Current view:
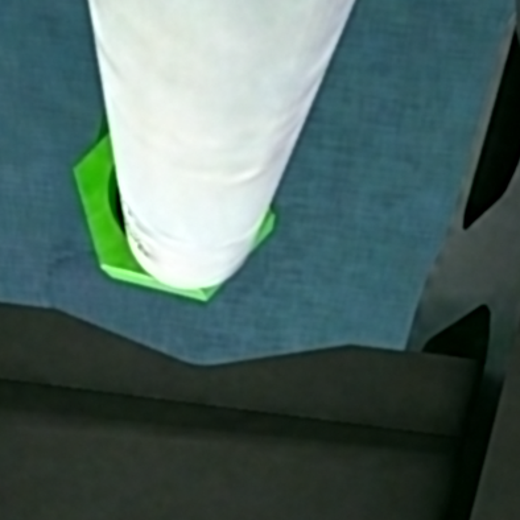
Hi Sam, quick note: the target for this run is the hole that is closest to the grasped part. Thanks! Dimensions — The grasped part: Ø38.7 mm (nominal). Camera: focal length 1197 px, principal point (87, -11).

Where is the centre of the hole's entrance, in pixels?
(172, 190)

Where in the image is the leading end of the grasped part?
(190, 224)

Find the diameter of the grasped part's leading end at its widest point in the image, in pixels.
130

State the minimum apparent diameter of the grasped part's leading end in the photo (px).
126

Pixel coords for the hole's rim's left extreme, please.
(107, 191)

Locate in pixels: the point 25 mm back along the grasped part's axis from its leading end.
(192, 207)

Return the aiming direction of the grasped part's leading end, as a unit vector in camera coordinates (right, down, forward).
[0.06, 0.36, 0.93]

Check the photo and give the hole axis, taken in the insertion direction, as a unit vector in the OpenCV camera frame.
[0.12, 0.32, 0.94]

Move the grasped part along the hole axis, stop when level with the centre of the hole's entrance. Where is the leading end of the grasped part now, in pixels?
(190, 225)

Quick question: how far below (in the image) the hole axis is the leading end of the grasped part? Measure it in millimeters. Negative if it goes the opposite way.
+10.8

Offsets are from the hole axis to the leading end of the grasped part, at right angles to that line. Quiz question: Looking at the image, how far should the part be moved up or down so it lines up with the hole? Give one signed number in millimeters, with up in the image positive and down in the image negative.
+10.8 mm

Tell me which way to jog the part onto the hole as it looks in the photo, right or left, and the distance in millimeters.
Left, 5.5 millimeters

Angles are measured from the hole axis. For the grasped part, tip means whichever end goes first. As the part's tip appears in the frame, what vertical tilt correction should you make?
Tip tilted up
